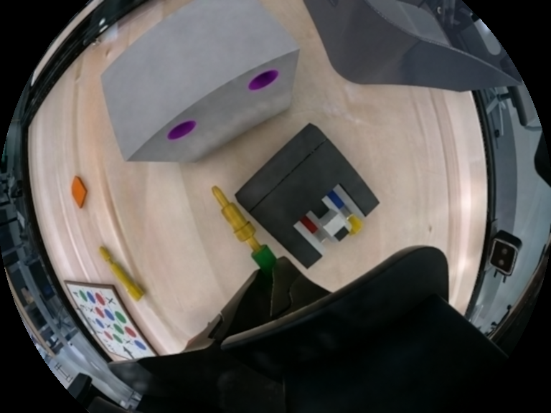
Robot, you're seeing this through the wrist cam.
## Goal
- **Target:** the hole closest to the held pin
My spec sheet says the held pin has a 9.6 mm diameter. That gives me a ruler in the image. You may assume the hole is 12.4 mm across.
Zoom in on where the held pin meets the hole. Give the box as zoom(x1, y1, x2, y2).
zoom(90, 70, 290, 270)
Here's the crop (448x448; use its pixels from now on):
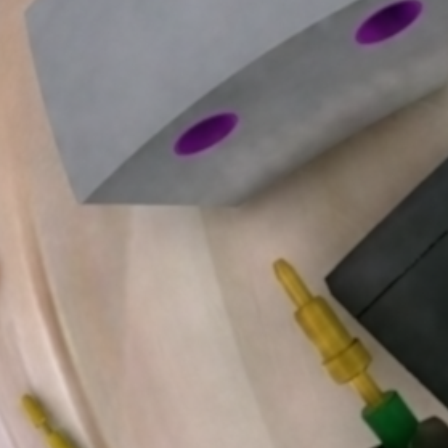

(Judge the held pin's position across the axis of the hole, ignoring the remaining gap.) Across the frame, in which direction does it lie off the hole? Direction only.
right

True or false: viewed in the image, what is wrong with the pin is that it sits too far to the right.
True

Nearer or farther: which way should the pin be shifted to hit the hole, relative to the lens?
Nearer

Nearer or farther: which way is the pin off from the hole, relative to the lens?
Farther

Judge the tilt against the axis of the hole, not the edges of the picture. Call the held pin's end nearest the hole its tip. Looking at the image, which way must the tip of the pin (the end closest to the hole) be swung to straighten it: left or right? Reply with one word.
right

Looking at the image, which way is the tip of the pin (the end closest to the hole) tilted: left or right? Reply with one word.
left
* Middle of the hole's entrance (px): (206, 134)
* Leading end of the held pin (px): (276, 260)
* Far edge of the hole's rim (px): (211, 145)
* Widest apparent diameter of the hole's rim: 63 px
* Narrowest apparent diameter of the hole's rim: 25 px
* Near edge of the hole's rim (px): (200, 122)
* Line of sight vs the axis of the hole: 65.8 degrees
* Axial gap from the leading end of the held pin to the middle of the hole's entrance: 0.029 m
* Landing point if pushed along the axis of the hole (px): (215, 144)
